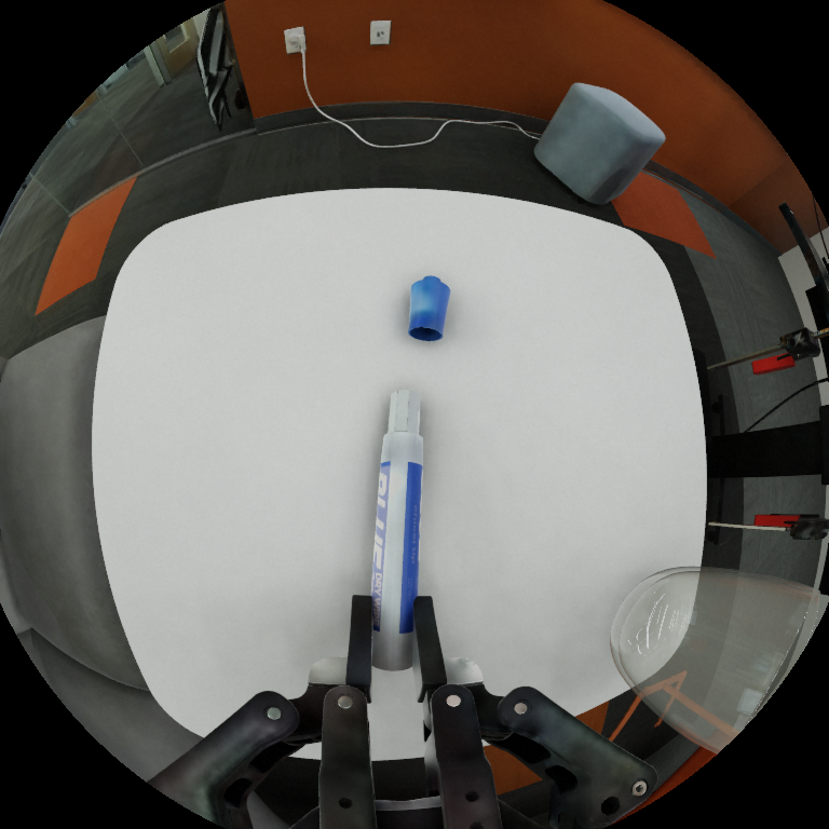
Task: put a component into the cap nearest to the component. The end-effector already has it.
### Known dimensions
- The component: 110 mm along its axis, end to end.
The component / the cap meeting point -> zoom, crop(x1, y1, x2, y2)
crop(290, 260, 520, 490)
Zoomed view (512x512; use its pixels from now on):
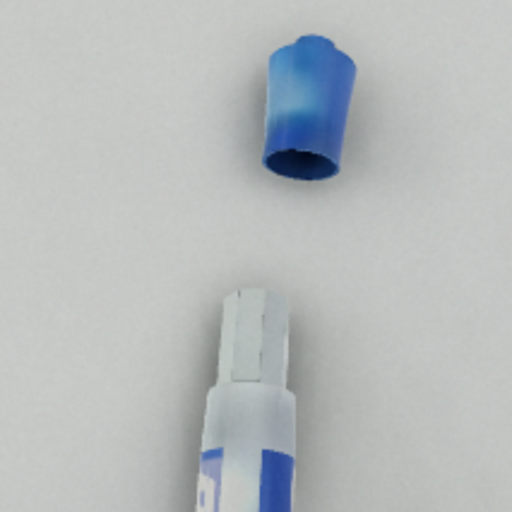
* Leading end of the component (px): [257, 303]
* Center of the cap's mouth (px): [300, 165]
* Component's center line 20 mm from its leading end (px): [251, 401]
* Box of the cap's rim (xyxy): [265, 150, 336, 179]
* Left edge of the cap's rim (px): [265, 160]
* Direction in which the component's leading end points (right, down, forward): [0.05, -0.92, 0.38]
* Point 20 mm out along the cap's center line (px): [289, 260]
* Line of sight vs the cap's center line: 67 degrees
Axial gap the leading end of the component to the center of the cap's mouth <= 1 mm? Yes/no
No
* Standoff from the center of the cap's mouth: 28.4 mm
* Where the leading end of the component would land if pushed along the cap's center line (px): [275, 168]
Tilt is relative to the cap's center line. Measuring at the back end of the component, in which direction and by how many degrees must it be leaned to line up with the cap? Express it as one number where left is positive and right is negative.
+3°
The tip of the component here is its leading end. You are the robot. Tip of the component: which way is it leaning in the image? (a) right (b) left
b
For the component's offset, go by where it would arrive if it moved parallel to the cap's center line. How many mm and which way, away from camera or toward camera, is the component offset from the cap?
3.3 mm away from the camera.
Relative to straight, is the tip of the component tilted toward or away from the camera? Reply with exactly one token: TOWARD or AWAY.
AWAY
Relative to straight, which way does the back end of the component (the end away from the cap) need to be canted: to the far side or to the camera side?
Far side
